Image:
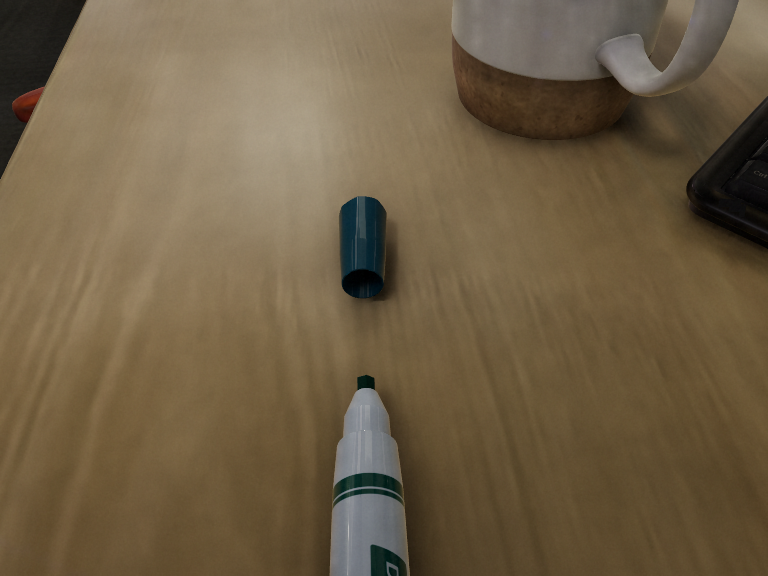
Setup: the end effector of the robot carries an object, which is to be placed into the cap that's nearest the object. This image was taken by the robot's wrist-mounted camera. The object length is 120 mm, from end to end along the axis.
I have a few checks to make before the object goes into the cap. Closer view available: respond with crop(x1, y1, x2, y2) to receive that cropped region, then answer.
crop(230, 230, 540, 540)
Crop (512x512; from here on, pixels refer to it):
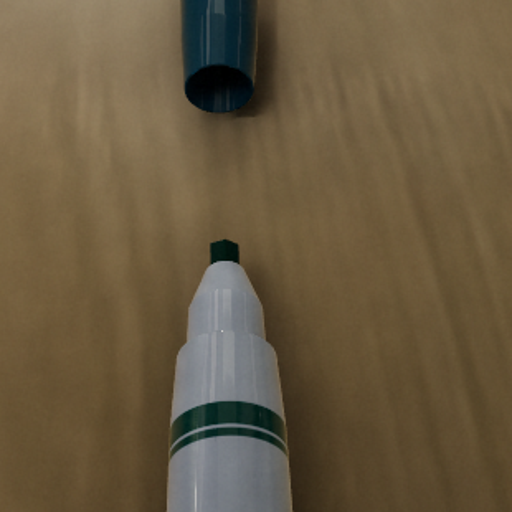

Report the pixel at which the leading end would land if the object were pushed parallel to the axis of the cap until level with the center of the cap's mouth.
[221, 78]

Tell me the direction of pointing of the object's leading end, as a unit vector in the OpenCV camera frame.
[-0.03, -0.68, 0.73]

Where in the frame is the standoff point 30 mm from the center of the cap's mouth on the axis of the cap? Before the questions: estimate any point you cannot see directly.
[219, 207]

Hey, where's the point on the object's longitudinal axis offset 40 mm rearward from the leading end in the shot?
[224, 452]

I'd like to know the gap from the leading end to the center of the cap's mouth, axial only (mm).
40 mm

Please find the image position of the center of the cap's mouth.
[219, 89]

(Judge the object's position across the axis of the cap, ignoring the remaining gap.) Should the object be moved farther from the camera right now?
Yes

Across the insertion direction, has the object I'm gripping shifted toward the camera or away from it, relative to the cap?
It has shifted toward the camera.

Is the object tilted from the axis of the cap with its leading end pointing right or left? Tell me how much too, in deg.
Left, 1°

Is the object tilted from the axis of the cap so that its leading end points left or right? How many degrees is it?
Left, 1°

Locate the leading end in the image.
[221, 240]

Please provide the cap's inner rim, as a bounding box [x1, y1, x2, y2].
[186, 65, 251, 112]

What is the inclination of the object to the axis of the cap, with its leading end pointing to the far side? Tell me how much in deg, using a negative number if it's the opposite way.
3

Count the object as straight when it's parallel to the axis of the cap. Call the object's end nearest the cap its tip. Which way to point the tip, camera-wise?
Toward the camera.
